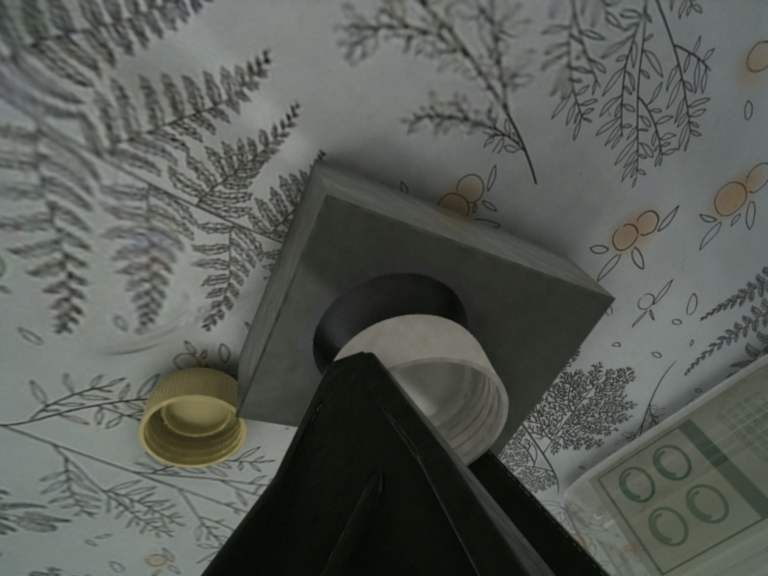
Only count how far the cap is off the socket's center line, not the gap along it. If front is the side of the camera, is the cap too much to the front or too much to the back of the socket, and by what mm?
Too much to the back, 5 mm.

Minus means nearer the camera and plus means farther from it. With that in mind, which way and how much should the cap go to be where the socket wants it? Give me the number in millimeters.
-5 mm

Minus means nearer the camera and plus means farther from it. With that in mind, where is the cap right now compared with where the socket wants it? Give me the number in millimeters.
+5 mm

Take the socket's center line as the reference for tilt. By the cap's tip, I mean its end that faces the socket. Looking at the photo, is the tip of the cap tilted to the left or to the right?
To the right.
